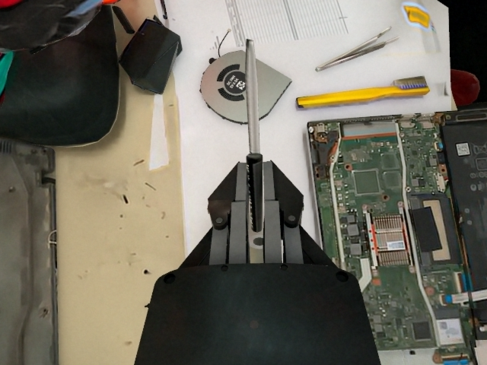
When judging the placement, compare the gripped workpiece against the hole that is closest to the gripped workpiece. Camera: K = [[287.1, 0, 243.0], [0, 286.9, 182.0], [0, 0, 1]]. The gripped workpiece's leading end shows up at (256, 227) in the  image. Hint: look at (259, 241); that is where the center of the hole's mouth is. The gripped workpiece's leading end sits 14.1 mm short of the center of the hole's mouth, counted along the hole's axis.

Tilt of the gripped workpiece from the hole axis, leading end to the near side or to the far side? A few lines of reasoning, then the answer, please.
If it were straight, the gripped workpiece would be seen about 58° from end-on
It's seen about 40° from end-on
Its tail end leans 58 - 40 = 18° to the near side, so its leading end points to the far side
Answer: Far side
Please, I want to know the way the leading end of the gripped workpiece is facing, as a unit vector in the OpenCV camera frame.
[0.06, 0.75, 0.66]
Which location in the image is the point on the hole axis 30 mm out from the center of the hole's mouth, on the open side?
(258, 209)
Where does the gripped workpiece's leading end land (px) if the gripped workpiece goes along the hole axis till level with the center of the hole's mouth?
(257, 241)
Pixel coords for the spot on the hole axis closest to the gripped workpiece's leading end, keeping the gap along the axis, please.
(258, 226)
